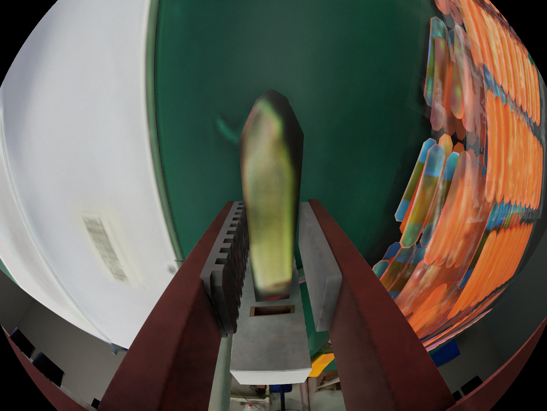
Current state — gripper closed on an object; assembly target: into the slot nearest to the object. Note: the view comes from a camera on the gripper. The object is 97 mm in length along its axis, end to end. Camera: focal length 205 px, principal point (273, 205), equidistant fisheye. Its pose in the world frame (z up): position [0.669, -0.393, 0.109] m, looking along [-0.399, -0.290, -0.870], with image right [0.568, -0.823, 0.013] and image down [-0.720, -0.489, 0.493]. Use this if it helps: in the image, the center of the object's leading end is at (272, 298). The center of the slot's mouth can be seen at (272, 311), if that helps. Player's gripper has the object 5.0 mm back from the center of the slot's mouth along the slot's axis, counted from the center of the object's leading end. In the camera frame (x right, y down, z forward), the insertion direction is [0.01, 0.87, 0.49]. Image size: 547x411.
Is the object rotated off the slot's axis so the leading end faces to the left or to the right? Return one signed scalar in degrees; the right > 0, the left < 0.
0
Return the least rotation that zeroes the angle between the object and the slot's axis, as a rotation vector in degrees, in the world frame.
[-1, 1, 0]
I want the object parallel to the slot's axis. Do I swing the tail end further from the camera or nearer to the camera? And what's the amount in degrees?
1° further
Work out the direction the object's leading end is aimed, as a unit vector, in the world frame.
[-0.82, -0.58, -0.02]
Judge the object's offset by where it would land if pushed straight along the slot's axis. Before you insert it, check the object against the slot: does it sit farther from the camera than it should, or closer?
Farther
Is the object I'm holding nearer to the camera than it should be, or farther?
It's farther than it should be.
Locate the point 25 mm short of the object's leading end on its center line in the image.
(271, 267)
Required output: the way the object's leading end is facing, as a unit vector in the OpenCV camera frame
[0.01, 0.86, 0.51]
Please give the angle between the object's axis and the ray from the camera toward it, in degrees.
34
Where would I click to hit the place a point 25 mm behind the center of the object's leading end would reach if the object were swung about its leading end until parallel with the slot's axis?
(272, 266)
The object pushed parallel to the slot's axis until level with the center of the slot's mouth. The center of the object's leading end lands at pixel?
(272, 303)
